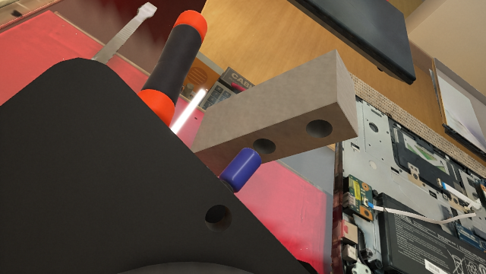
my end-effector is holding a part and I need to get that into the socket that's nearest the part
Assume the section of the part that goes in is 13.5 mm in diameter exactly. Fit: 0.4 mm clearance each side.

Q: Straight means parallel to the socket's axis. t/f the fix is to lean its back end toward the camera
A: true
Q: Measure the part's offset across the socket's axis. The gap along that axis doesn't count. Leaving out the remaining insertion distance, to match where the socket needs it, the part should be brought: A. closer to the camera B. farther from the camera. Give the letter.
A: B
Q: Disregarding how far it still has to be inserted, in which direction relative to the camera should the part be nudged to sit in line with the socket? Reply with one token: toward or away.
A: away
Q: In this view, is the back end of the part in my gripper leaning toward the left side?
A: Yes
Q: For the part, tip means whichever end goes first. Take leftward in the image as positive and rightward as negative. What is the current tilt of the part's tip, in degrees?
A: -24°
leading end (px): [252, 155]
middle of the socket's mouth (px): [264, 146]
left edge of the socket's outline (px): [252, 144]
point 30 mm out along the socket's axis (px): [256, 187]
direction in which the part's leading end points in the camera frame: [0.57, -0.63, 0.52]
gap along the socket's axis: 16 mm
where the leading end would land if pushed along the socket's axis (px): [257, 134]
